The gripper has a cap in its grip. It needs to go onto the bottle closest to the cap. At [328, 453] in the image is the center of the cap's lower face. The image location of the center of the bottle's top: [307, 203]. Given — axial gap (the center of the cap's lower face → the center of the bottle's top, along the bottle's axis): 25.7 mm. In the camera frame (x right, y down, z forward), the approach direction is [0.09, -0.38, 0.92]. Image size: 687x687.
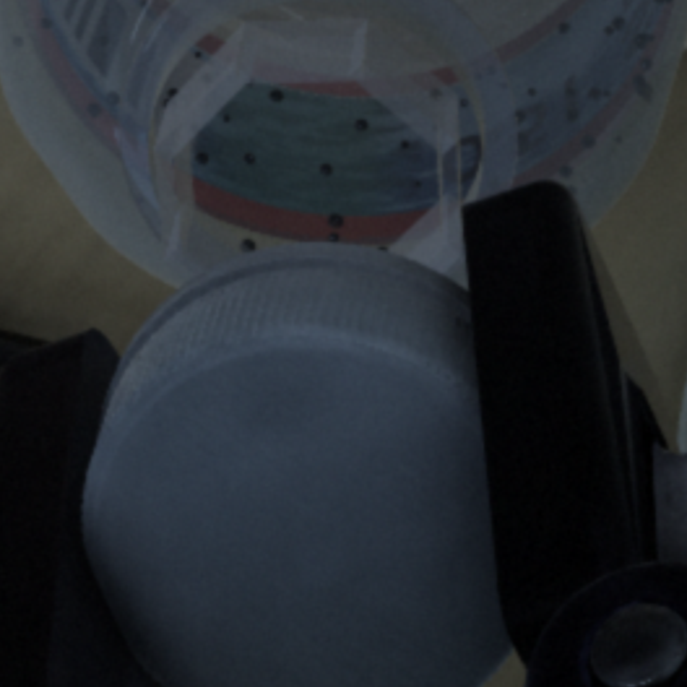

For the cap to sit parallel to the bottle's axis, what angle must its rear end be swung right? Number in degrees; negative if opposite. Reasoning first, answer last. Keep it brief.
Leading end at [328, 453]
10 mm back along its center line: [312, 529]
If it were straight, that would be at [319, 545]
The difference has a component of 8.7 px left
At about 17.0 px/mm, that's 8.7 / 17.0 = 0.5 mm
Its rear end leans asin(0.5 / 10) = 3° that way, so its leading end points right
Final answer: 3
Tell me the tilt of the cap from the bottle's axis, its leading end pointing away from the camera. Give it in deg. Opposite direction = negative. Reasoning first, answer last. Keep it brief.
If it were straight, the cap would be seen about 33° from end-on
It's seen about 27° from end-on
Its rear end leans 33 - 27 = 6° toward the camera, so its leading end points away from the camera
Final answer: 6
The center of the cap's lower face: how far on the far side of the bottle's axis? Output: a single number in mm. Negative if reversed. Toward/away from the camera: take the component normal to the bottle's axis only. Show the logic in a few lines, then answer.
Leading end at [328, 453], bottle at [307, 203]
Gap along the axis ≈ 25.7 mm
Pushed straight on, it lands at [347, 261]
Its miss has a component of 53.0 px away from the camera
Scale that way ≈ 12.27 px/mm
Offset = 53.0 / 12.27 = 4.3 mm
Final answer: 4.3
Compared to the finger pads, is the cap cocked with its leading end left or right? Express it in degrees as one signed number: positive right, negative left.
0
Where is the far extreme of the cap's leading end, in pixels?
[303, 652]
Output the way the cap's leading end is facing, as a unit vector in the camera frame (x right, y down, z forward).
[0.13, -0.28, 0.95]
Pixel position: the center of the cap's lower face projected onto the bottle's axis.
[282, 387]
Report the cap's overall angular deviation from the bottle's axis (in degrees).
7°
